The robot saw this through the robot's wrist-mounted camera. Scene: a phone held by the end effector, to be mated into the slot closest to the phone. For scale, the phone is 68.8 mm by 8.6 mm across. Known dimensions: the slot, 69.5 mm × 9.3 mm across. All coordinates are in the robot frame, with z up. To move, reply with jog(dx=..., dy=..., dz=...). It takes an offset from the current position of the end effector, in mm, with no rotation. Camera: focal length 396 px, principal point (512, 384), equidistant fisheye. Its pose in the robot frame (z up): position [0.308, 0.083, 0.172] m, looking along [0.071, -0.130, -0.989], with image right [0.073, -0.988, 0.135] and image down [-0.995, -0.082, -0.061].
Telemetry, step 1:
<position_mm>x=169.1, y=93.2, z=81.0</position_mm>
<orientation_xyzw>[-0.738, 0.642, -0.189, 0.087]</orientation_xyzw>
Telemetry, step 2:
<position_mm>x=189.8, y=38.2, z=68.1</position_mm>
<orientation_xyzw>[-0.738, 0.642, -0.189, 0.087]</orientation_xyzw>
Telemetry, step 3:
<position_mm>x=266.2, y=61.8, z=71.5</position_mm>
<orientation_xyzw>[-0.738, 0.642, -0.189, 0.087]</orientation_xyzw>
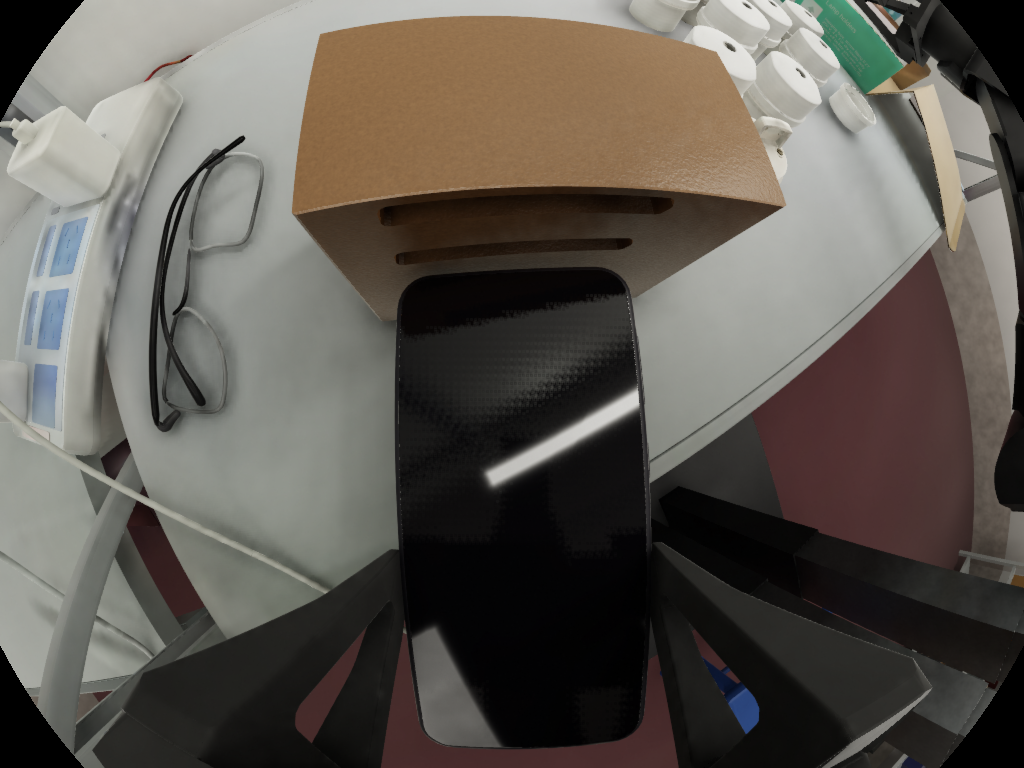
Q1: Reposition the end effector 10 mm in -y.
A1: jog(dx=0.0, dy=-10.0, dz=0.0)

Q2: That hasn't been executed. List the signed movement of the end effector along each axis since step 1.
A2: x=97.1, y=-31.4, z=-9.5
